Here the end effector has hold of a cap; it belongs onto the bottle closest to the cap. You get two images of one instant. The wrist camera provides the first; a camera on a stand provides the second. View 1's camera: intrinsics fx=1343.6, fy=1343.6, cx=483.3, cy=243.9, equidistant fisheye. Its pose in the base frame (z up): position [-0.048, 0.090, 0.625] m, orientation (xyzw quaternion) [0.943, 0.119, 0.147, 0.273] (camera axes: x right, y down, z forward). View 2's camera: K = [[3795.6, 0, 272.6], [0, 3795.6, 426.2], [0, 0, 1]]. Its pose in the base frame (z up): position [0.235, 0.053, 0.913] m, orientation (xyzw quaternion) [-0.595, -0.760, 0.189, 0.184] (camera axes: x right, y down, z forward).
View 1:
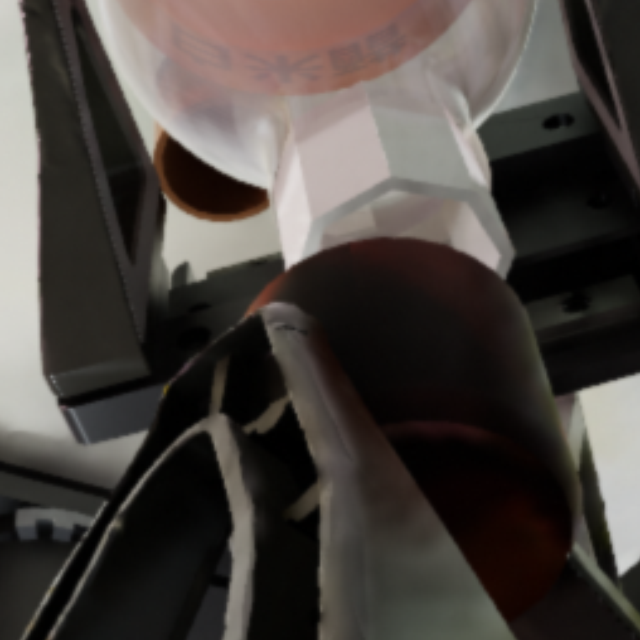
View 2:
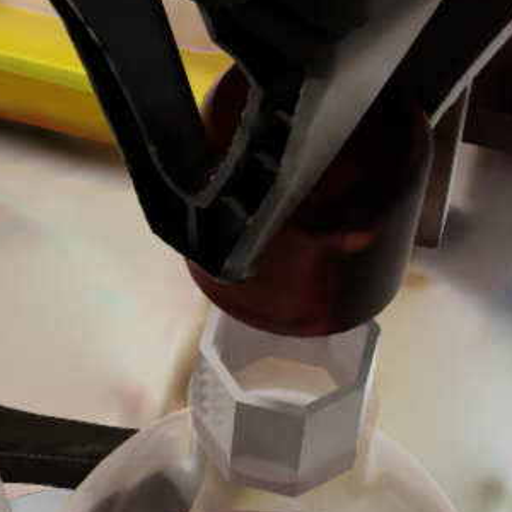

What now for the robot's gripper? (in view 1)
Swing the cap's tail end 3° right and 4° farther from the camera, pivoting on its leading end. Shift the cap 0.004 m right. Then push it straight on.
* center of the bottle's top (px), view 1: [404, 273]
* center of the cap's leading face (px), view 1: [383, 370]
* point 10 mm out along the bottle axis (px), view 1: [422, 334]
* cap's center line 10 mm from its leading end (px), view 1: [394, 439]
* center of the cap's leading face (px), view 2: [294, 244]
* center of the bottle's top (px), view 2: [290, 338]
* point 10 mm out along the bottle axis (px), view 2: [295, 294]
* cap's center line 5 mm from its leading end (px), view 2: [300, 218]
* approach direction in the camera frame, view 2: [-0.06, 0.51, 0.86]
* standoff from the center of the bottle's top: 0.015 m
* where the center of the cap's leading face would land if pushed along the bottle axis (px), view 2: [287, 308]
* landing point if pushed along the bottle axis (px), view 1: [360, 278]
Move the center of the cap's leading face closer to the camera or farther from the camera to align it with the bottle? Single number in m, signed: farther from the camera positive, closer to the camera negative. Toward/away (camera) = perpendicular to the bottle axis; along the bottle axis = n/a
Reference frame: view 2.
-0.004
